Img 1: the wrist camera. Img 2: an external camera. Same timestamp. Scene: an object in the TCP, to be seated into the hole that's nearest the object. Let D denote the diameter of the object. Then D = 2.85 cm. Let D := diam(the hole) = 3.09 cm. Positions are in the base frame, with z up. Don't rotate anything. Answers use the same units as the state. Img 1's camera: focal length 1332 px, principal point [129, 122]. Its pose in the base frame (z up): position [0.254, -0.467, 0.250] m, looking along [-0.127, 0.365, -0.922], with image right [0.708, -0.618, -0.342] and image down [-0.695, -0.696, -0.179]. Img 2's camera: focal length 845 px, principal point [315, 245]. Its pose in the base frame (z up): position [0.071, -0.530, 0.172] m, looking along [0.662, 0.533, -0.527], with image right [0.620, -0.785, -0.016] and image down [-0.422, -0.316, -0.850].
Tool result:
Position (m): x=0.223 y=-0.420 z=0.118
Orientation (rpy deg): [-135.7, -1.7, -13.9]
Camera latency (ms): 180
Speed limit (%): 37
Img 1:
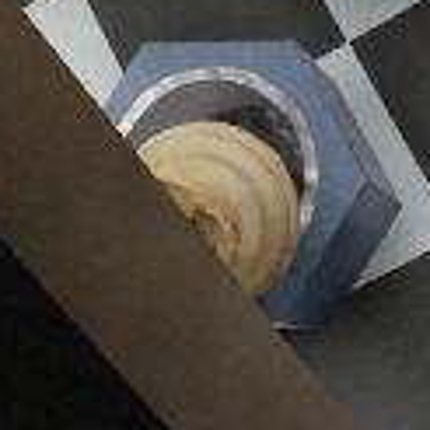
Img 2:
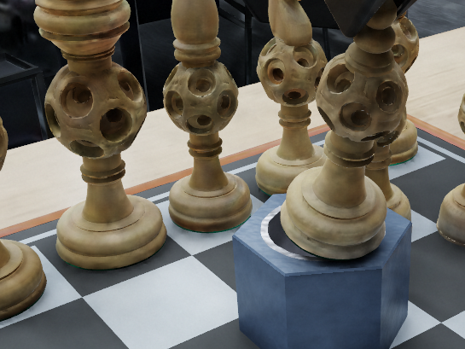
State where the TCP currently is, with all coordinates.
x=0.223 y=-0.420 z=0.118

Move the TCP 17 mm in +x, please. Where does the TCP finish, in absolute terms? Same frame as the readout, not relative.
x=0.240 y=-0.420 z=0.118

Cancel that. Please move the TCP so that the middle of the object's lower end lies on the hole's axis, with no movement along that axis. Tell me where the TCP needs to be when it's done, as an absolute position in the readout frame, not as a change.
x=0.226 y=-0.414 z=0.118
